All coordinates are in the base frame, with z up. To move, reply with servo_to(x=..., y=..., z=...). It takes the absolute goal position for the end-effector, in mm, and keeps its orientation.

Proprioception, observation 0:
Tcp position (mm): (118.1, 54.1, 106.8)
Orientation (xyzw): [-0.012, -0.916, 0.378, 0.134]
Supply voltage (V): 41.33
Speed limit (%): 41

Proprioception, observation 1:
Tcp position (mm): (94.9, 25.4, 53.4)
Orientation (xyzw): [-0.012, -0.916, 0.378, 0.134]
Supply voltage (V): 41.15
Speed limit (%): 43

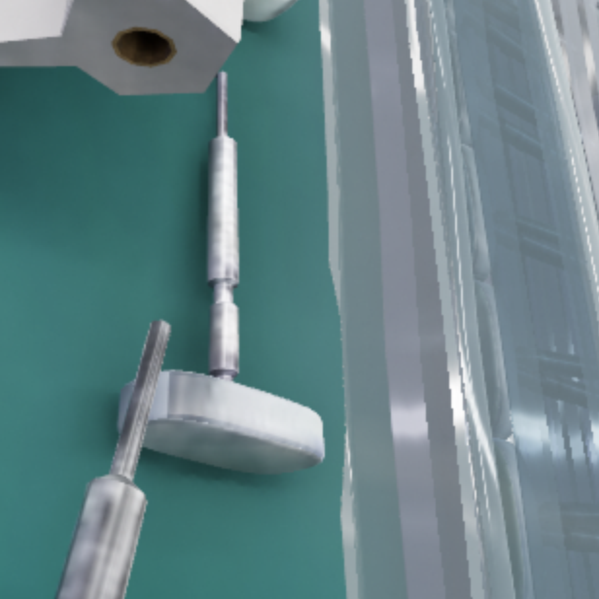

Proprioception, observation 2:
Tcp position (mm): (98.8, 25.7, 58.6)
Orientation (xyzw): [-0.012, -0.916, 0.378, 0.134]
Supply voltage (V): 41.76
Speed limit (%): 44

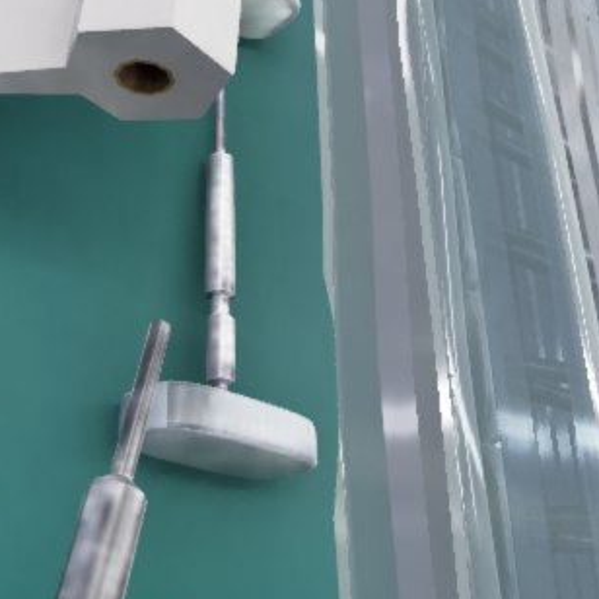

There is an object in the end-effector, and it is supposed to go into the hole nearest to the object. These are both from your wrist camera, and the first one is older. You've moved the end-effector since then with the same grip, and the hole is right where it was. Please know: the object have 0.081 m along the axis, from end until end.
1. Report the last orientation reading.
[-0.012, -0.916, 0.378, 0.134]
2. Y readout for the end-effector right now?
25.7 mm
